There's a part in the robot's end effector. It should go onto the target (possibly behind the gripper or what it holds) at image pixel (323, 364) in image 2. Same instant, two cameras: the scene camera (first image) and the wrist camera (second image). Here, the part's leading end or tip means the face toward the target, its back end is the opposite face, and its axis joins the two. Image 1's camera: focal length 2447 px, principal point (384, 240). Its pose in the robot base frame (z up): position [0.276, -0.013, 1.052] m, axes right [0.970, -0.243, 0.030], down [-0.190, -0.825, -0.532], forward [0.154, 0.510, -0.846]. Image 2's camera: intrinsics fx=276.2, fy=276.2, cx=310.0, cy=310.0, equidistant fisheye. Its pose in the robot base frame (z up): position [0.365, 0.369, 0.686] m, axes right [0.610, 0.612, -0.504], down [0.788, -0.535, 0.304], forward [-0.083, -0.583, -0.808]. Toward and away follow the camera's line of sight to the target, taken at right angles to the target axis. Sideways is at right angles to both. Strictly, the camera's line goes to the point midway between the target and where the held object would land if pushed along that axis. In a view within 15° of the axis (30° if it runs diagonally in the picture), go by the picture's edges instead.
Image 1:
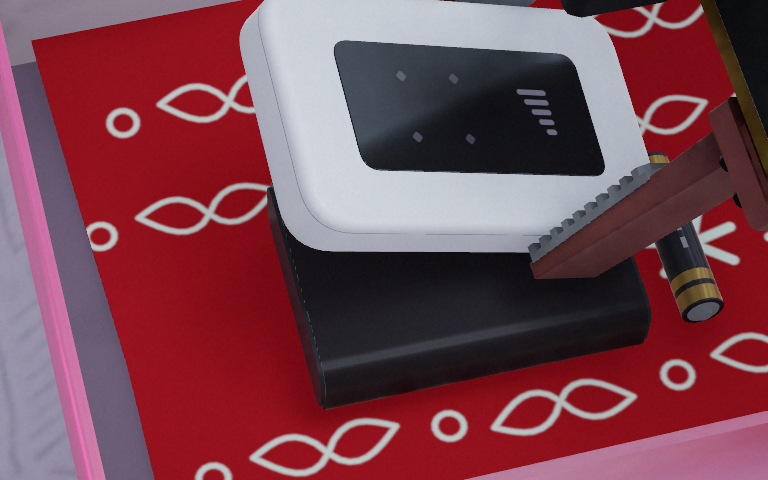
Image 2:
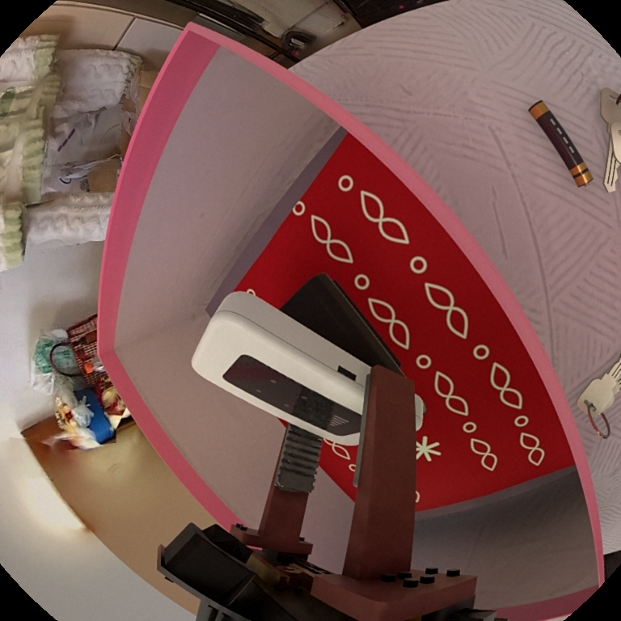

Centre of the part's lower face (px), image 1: (439, 139)
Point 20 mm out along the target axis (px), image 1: (462, 193)
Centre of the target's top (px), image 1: (457, 240)
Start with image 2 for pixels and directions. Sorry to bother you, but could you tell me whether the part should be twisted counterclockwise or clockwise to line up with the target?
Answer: Clockwise
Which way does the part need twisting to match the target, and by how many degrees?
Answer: Clockwise, 2°
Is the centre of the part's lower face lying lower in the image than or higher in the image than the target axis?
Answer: Higher
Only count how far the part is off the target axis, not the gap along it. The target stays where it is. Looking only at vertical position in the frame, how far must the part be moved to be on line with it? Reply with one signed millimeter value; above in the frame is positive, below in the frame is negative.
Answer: -0.7 mm
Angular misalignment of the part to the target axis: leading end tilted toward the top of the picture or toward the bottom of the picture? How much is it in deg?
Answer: Up, 25 deg
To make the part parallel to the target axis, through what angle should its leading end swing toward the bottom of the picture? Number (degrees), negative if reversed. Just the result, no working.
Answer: 25
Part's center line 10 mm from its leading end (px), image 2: (303, 395)
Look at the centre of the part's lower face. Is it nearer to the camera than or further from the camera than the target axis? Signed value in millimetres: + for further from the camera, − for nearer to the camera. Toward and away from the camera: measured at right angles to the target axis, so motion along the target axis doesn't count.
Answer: -11.9
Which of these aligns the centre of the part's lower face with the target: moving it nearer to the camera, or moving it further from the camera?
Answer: Further
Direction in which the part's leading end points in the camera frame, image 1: [-0.50, 0.43, 0.75]
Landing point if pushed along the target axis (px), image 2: (335, 351)
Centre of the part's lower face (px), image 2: (309, 376)
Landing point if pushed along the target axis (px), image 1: (433, 201)
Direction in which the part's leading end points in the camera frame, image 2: [0.25, -0.70, 0.66]
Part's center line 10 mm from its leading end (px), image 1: (462, 118)
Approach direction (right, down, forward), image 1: [-0.03, 0.53, 0.85]
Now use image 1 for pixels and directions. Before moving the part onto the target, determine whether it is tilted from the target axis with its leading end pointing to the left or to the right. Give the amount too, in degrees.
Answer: Left, 28 deg
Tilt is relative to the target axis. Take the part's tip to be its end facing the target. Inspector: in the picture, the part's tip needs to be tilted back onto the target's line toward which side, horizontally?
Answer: Right
